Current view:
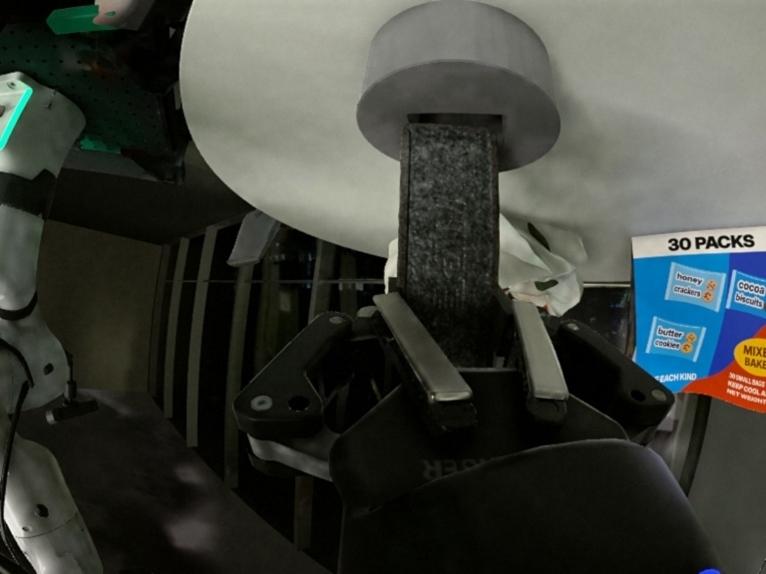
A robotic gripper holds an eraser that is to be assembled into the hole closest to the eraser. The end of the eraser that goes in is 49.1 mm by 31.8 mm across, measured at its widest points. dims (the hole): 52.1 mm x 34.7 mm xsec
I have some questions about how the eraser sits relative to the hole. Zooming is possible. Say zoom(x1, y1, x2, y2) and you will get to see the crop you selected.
zoom(190, 80, 600, 490)
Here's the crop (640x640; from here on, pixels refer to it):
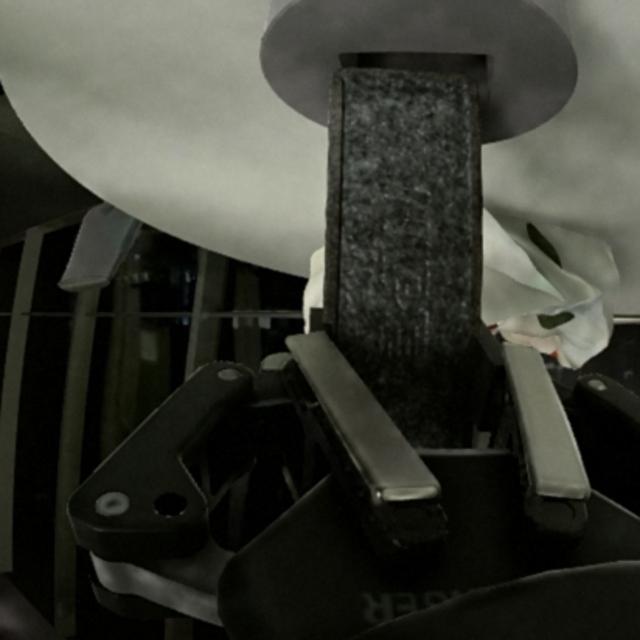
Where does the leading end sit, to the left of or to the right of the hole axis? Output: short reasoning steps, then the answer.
Leading end at (400, 87), hole at (418, 80)
Gap along the axis ≈ 3.7 mm
Pushed straight in, it lands at (400, 79)
Its miss has a component of 17.6 px to the left
Scale that way ≈ 2.84 px/mm
Offset = 17.6 / 2.84 = 6.2 mm
Final answer: Left
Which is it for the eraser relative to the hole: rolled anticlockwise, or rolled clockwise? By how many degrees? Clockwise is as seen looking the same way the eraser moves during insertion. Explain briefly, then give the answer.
Across its leading end, its midline runs from (335, 85) to (464, 92)
Matched to the hole, that would run from (336, 90) to (465, 87)
So it's rolled about 11° clockwise
Final answer: Clockwise, 11 degrees
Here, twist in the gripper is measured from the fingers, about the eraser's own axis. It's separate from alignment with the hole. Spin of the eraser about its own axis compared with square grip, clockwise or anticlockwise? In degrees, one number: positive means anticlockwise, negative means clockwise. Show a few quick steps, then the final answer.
Across its leading end, its midline runs from (335, 85) to (464, 92)
Square in the fingers, that would run from (335, 83) to (462, 94)
So it's rolled about 5° anticlockwise
Final answer: 5
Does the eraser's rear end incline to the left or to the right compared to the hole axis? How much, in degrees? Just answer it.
Right, 3 degrees
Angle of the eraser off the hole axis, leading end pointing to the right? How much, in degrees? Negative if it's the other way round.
-3
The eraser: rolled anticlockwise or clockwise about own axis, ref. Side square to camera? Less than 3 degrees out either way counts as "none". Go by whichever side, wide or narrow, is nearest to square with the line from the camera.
Clockwise
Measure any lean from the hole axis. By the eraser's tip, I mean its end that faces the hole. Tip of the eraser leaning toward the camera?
Yes
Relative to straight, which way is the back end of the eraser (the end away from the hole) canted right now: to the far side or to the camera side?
Far side
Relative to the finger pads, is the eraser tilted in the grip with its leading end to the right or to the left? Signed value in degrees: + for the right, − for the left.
0
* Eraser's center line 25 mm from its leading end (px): (401, 154)
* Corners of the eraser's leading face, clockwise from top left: (334, 65), (474, 73), (455, 108), (336, 102)
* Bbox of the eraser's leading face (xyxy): [334, 65, 474, 108]
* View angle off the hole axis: 56 degrees
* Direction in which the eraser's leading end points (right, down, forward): [0.04, -1.00, -0.02]
